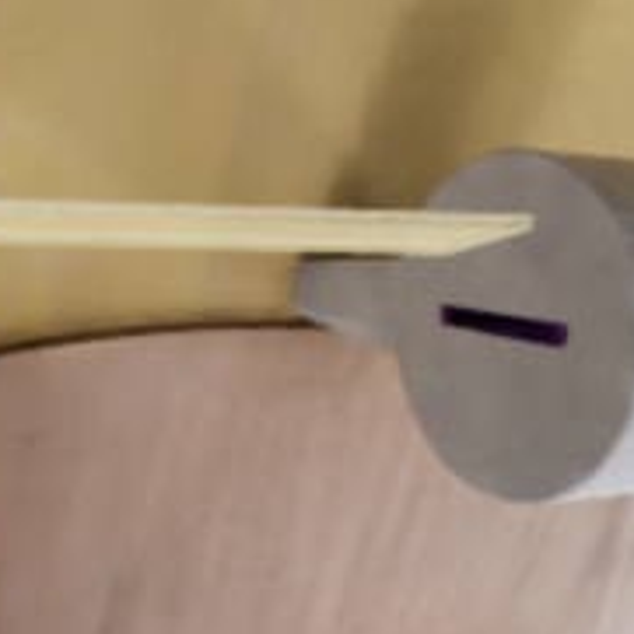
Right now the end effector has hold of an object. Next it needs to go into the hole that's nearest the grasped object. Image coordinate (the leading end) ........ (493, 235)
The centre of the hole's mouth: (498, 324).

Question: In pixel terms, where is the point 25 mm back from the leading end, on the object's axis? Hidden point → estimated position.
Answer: (372, 232)

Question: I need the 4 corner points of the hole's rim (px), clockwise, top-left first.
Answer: (448, 306), (557, 324), (555, 345), (447, 324)

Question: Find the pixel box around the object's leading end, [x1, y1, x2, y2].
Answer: [455, 214, 536, 247]

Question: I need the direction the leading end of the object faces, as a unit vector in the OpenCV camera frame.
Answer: [0.96, 0.02, 0.28]

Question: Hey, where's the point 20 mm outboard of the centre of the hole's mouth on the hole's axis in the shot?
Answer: (415, 325)

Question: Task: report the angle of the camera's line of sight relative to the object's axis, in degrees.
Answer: 59 degrees

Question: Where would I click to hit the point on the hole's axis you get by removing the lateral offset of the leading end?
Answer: (483, 324)

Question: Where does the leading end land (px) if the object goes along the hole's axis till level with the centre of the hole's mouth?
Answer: (508, 236)

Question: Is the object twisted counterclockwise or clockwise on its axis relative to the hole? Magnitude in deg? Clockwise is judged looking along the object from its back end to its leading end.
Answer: Counterclockwise, 13 degrees

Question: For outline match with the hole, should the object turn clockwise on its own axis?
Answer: Yes

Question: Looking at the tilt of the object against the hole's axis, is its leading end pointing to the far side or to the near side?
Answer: Near side

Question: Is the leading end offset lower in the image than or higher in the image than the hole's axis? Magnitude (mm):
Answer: Higher, 17 mm

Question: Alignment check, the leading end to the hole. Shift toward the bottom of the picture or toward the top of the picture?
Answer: Down

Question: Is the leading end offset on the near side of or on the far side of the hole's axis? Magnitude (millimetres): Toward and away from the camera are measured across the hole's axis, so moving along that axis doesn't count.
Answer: Near side, 3 mm

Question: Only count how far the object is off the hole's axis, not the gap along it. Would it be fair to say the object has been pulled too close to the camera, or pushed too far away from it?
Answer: pulled
